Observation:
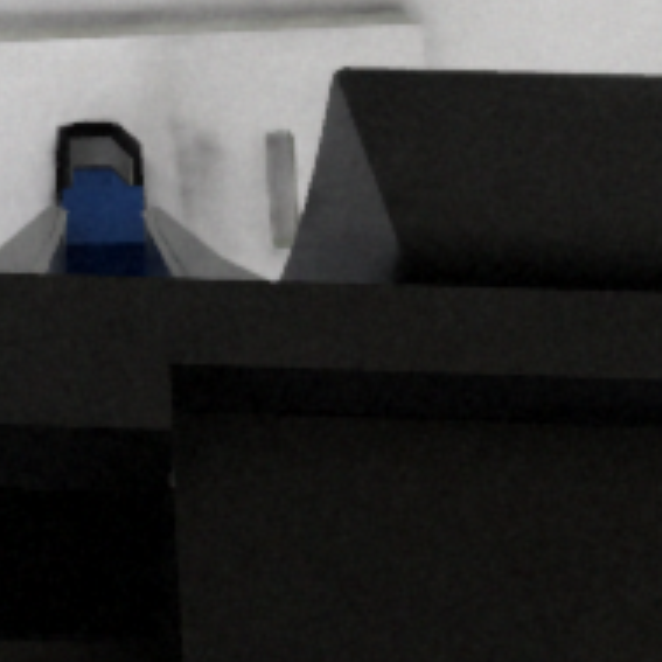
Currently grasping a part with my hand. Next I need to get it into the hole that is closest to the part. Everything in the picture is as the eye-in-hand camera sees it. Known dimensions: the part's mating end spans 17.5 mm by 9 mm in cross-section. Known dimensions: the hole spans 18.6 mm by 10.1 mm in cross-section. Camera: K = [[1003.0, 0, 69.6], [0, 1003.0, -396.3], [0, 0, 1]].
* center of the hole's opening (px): (102,200)
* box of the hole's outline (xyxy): [68, 137, 135, 265]
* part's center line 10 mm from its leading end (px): (104,261)
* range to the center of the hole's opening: 18.6 cm
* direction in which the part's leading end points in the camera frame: [0.03, 0.08, 1.00]
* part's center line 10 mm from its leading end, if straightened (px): (106,254)
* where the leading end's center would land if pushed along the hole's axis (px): (103,213)

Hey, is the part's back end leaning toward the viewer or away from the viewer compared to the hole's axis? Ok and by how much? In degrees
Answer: away, 6°

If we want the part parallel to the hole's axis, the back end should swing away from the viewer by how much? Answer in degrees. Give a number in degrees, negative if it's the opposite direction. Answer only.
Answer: -6

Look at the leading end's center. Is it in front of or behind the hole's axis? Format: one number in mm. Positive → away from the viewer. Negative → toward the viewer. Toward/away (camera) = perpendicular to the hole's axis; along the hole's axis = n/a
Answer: 2.0

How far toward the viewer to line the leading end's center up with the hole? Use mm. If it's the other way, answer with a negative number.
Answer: 2.0

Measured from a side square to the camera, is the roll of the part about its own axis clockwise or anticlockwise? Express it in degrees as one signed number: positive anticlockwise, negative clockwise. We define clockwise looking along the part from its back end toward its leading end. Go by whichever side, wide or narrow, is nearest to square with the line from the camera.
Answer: 1

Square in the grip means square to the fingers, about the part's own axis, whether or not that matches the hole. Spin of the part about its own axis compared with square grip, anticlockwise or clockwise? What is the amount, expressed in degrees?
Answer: anticlockwise, 2°
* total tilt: 6°
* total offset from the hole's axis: 2.0 mm
